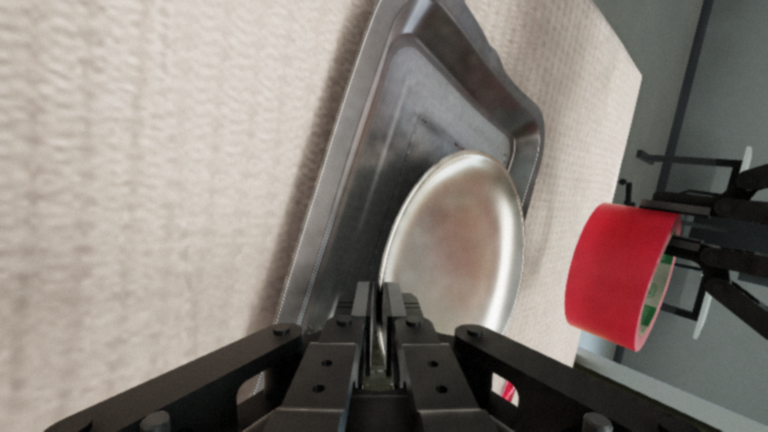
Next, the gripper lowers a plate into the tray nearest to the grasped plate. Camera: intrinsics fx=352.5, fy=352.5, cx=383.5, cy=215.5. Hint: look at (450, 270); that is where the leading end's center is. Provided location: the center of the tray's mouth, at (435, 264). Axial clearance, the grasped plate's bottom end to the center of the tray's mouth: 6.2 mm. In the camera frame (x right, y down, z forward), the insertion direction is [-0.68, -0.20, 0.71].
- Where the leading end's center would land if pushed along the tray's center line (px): (441, 267)
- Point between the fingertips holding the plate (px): (378, 309)
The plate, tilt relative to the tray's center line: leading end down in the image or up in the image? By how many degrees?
5 degrees down
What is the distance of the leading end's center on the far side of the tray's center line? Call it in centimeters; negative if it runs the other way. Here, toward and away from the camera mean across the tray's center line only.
+0.76
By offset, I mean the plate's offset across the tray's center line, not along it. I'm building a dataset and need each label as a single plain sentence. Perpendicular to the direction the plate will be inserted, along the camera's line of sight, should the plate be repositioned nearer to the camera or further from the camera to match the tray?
It should be repositioned nearer to the camera.
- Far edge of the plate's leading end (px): (491, 286)
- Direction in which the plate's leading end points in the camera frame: [-0.69, -0.11, 0.72]
